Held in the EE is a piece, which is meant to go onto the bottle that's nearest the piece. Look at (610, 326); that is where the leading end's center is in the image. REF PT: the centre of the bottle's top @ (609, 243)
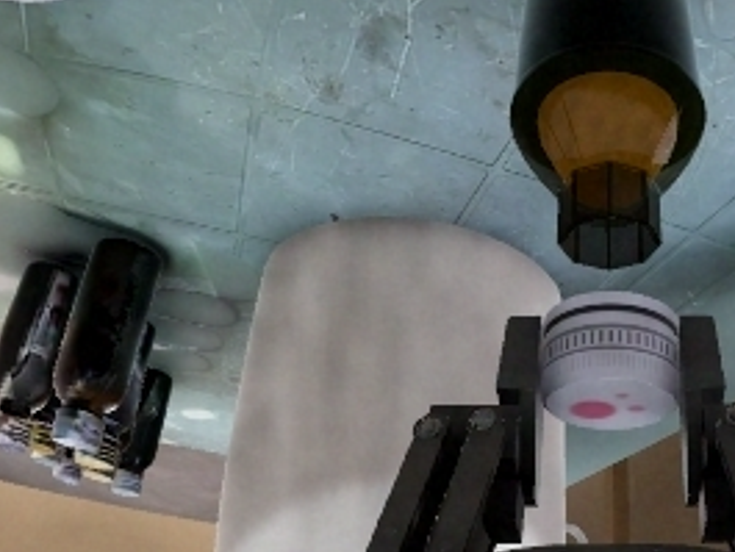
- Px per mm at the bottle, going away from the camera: 2.4
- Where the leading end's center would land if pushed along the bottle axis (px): (610, 247)
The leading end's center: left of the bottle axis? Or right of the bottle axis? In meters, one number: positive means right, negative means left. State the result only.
0.0001
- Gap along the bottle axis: 0.0205 m
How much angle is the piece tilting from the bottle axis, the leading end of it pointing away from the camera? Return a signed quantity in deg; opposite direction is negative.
2
